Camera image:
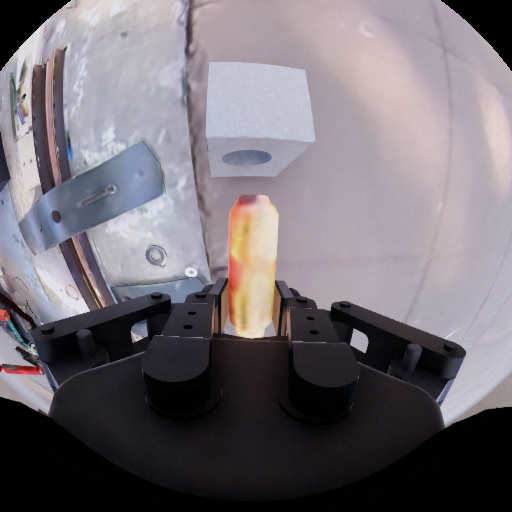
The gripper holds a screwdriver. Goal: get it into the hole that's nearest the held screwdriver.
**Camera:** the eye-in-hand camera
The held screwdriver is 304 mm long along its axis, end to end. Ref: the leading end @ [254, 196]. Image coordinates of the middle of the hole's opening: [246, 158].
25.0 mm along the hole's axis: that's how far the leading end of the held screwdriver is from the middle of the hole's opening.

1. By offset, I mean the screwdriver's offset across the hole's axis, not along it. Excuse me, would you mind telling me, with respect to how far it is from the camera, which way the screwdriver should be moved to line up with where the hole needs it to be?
Farther from the camera

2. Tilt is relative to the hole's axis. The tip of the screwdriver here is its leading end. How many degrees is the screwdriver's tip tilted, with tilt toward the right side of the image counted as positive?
4.5°

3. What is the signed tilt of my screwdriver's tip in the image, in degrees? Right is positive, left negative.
4.5°

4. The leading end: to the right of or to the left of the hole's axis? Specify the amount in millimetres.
right, 4 mm

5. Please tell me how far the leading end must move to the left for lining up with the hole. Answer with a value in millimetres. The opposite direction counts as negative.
4
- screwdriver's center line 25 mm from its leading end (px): [252, 241]
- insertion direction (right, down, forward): [-0.04, -0.99, -0.12]
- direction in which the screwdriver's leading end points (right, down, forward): [0.04, -0.99, -0.12]
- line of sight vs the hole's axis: 71.5 degrees
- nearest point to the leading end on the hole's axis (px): [248, 198]
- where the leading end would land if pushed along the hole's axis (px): [253, 155]
